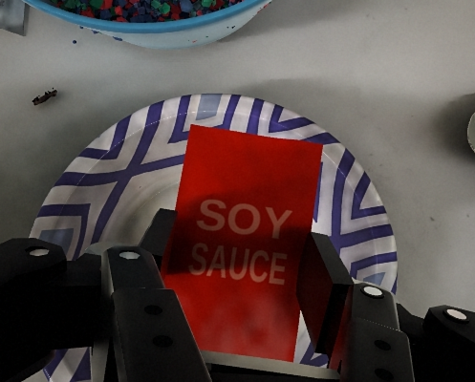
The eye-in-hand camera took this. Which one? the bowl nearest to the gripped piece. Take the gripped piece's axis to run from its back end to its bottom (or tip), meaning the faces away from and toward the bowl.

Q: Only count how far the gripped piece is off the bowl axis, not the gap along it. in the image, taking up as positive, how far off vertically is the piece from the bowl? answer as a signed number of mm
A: +1 mm
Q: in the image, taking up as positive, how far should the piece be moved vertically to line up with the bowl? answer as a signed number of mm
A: -1 mm
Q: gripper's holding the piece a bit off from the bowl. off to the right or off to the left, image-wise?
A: to the right
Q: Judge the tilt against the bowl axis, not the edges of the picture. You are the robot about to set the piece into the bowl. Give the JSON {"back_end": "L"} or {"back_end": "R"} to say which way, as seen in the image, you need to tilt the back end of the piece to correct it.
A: {"back_end": "L"}
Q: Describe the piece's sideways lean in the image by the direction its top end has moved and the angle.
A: Right, 7°
